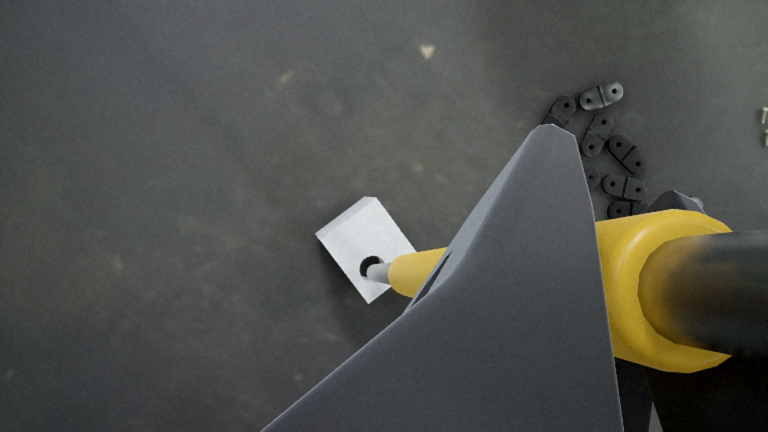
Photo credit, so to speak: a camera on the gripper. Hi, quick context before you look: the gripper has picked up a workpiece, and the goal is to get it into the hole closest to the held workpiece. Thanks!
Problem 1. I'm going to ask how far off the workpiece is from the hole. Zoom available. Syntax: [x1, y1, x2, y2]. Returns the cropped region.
[330, 220, 430, 320]
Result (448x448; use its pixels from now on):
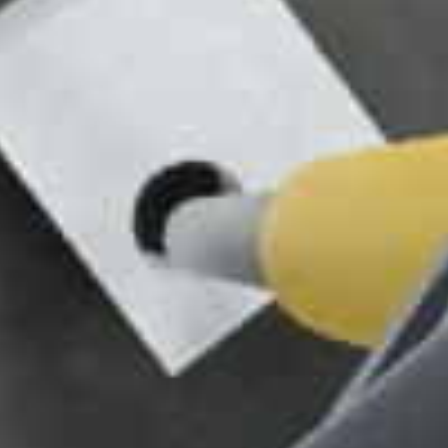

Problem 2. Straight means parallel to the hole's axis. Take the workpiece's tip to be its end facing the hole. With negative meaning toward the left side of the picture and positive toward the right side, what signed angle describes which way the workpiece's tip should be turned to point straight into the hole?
-3°

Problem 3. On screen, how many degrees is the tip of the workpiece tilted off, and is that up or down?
7°, down

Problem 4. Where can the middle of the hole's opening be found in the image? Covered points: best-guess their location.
(192, 220)

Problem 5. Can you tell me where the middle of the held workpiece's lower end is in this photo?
(201, 236)

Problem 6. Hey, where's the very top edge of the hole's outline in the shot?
(192, 159)

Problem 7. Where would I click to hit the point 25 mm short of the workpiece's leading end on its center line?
(229, 238)

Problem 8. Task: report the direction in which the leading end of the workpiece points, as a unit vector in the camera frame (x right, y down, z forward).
[-0.10, 0.08, 0.99]

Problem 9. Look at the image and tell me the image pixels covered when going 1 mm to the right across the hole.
11.3

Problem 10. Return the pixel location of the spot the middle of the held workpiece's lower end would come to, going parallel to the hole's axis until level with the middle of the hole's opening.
(189, 225)

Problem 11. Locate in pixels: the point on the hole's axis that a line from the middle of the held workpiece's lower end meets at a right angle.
(204, 231)

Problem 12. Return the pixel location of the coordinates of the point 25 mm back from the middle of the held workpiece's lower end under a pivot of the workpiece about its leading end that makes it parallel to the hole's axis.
(244, 276)

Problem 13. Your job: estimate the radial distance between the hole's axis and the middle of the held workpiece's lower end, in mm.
0.5 mm
